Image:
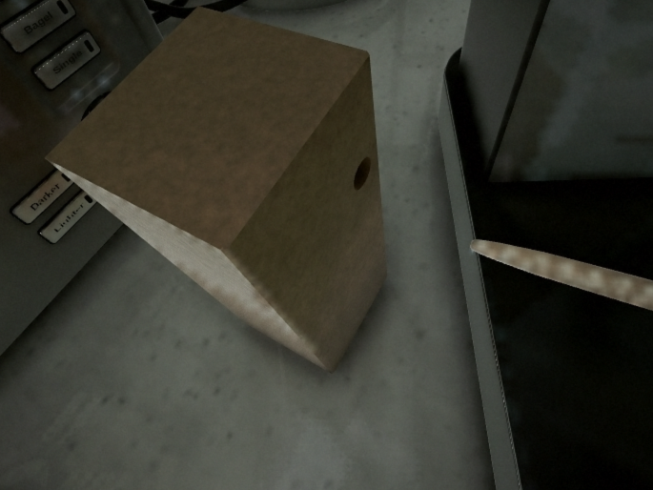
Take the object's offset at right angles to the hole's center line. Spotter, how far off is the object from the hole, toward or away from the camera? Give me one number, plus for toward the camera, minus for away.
-2.9 mm
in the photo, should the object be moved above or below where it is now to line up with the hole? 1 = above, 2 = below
1
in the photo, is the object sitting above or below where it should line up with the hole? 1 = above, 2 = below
2
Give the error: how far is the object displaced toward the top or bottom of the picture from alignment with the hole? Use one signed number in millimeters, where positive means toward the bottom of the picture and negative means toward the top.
+6.0 mm
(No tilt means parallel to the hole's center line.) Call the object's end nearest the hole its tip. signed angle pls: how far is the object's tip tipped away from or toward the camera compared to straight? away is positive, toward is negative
+2°
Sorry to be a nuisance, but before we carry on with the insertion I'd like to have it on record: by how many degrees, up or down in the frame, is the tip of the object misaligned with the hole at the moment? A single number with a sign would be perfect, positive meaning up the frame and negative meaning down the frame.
-7°
